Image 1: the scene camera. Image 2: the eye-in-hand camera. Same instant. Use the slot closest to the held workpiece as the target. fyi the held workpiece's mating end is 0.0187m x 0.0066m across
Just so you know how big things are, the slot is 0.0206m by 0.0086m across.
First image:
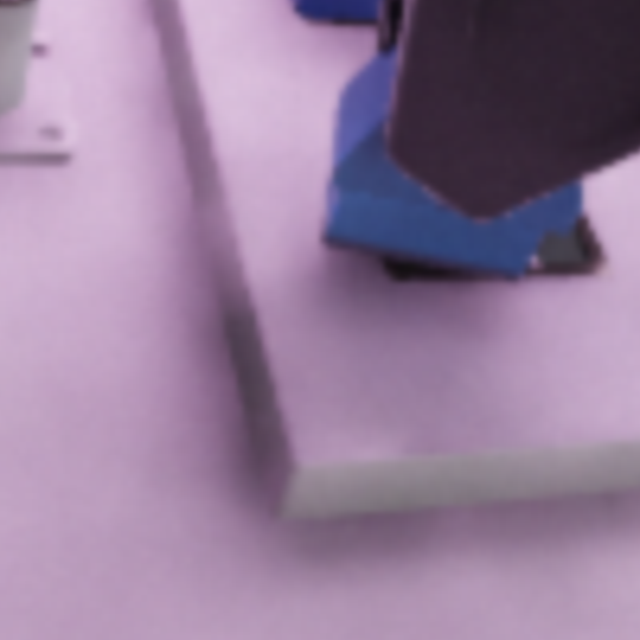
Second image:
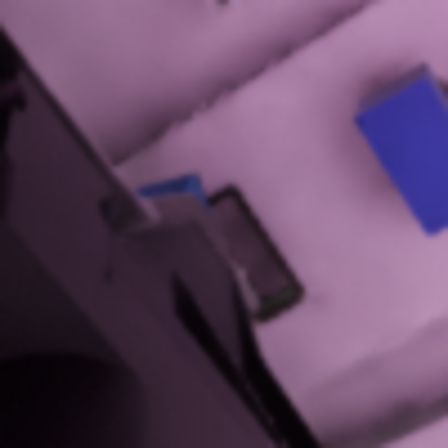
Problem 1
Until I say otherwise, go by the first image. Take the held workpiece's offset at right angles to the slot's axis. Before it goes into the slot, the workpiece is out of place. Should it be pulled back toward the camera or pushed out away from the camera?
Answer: Pushed out

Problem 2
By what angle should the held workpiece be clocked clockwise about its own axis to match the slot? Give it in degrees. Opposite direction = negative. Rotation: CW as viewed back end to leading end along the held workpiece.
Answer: -15.4
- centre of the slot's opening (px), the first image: (486, 232)
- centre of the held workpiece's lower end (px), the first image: (421, 238)
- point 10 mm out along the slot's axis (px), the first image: (521, 160)
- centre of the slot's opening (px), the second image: (243, 256)
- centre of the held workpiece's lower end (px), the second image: (196, 228)
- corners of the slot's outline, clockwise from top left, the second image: (190, 218), (231, 194), (297, 295), (254, 318)
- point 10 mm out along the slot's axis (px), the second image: (233, 273)
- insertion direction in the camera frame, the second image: [0.29, -0.21, 0.93]
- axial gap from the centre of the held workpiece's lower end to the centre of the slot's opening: 3.0 mm
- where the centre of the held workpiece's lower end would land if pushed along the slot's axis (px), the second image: (200, 223)
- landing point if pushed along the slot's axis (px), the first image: (412, 259)
